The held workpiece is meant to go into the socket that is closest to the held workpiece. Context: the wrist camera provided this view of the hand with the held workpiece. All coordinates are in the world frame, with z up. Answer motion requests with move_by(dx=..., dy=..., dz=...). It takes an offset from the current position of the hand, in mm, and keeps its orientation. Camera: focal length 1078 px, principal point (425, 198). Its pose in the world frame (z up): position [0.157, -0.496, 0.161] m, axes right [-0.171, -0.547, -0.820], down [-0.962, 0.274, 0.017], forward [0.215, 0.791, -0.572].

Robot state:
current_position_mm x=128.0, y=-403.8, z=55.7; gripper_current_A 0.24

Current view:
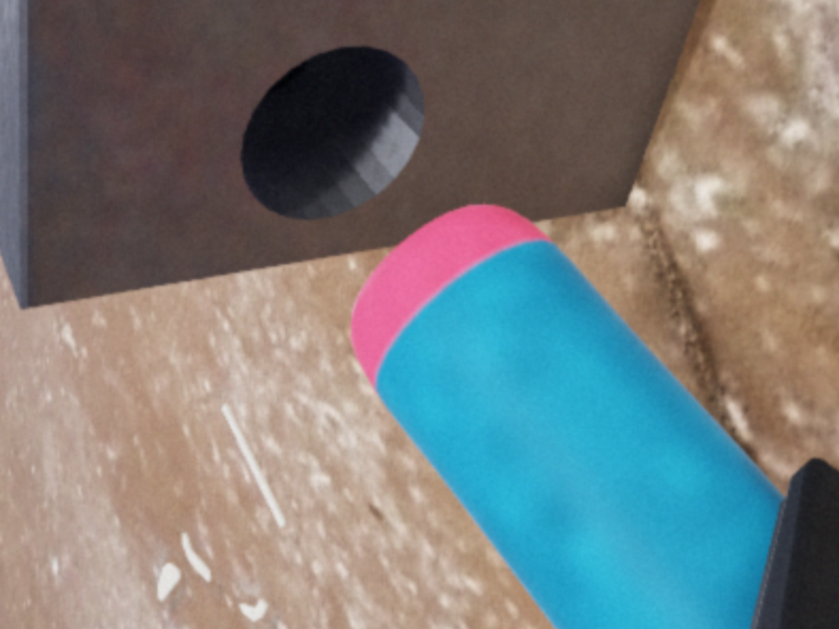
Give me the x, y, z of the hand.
x=128.0, y=-403.8, z=55.7
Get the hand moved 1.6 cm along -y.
move_by(dx=0.0, dy=-16.0, dz=0.0)
